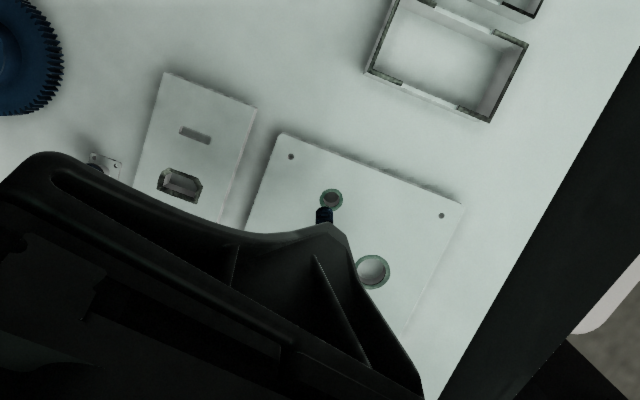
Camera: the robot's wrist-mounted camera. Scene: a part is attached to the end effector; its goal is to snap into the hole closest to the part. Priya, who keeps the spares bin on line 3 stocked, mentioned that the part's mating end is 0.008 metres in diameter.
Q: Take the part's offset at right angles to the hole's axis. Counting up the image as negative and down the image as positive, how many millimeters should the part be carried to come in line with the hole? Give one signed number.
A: +2 mm
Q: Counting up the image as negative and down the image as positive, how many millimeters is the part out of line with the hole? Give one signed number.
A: -2 mm
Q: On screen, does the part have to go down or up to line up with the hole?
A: Down
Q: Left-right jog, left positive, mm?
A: -4 mm
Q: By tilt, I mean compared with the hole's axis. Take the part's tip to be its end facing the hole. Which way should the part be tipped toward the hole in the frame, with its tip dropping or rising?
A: dropping
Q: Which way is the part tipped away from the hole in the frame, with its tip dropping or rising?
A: rising
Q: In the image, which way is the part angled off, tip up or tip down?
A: Tip up
